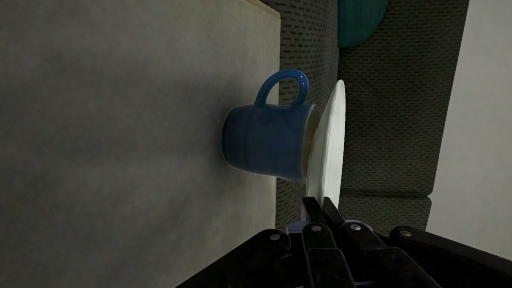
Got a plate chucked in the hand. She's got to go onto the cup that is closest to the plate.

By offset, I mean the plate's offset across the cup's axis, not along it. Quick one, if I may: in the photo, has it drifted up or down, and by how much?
Down, 21 mm
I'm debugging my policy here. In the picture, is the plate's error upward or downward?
Downward
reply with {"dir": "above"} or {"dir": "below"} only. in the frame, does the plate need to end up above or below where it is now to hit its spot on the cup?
{"dir": "above"}
